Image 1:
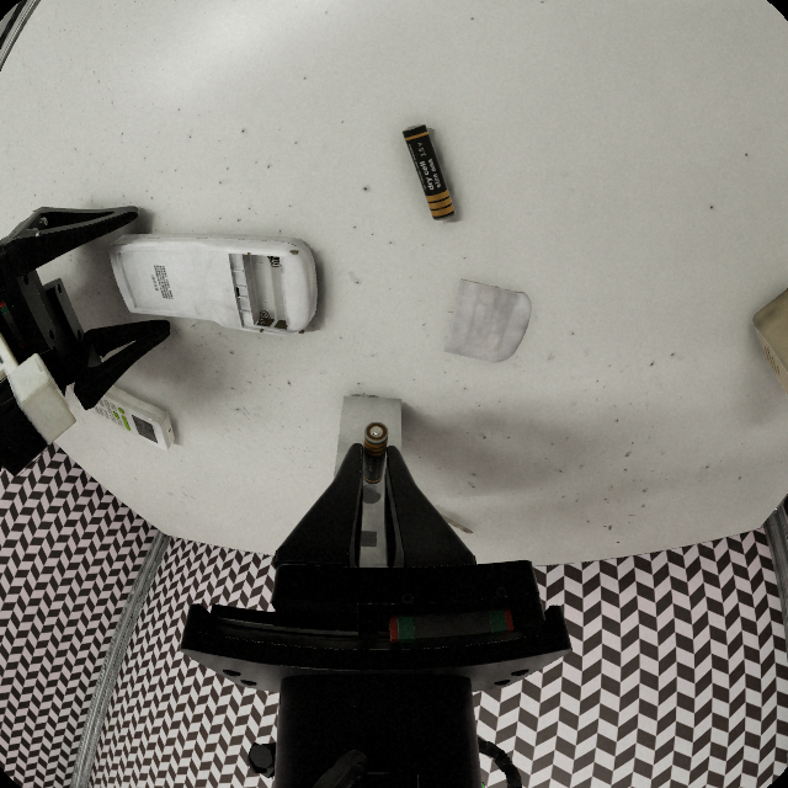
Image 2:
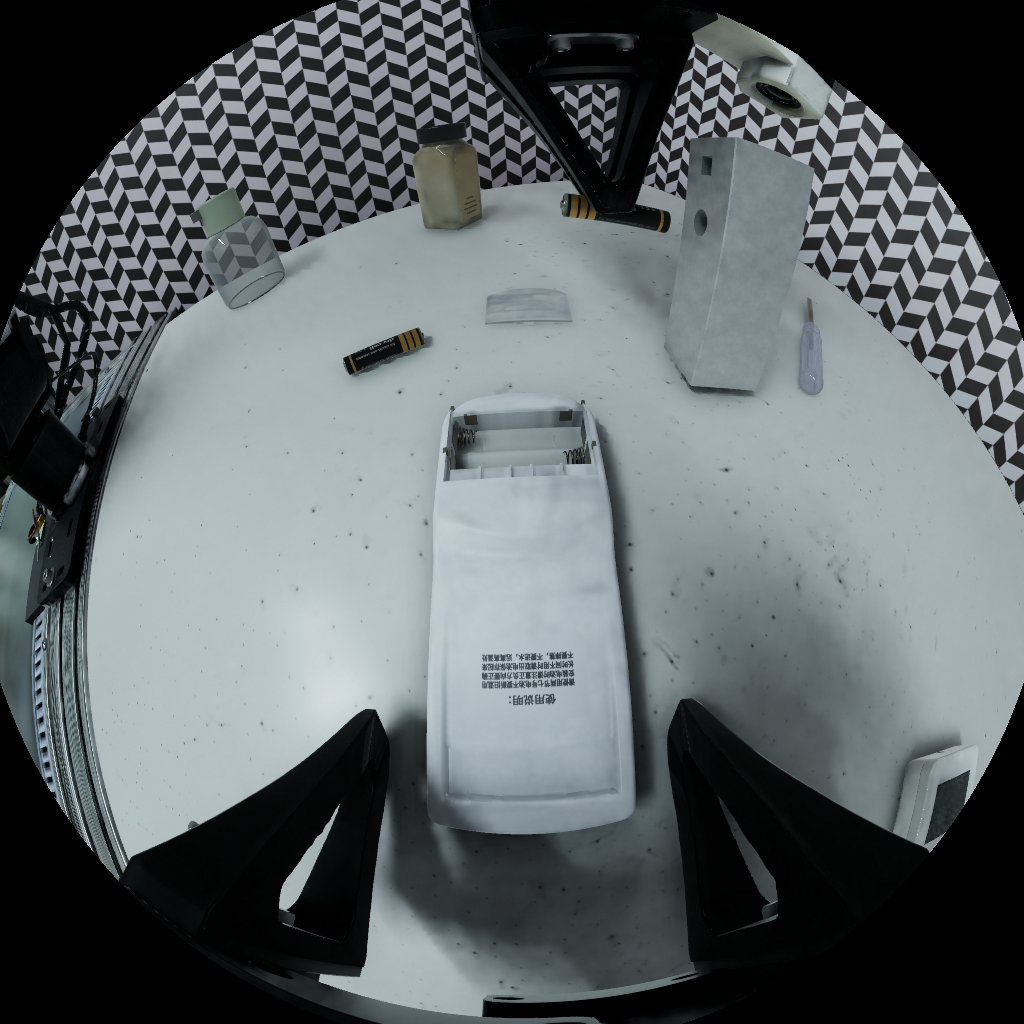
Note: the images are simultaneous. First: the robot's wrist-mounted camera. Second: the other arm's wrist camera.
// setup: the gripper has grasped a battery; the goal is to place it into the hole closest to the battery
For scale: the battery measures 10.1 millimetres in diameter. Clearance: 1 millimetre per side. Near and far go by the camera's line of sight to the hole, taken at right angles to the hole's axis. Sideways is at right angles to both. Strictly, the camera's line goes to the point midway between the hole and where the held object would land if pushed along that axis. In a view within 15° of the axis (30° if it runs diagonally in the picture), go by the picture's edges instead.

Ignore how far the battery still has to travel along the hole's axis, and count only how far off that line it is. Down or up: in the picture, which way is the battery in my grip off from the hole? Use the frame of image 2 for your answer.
down
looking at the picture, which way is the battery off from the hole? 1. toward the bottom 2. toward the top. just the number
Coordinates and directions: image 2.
1
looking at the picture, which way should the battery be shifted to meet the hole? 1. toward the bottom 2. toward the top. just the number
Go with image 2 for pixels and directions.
2
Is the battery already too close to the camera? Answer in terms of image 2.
No
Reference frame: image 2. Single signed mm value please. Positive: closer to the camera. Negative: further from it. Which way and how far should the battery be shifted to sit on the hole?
1
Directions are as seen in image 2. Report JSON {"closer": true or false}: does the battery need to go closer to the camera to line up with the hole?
{"closer": true}
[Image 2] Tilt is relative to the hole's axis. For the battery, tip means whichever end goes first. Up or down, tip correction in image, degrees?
Up 5°
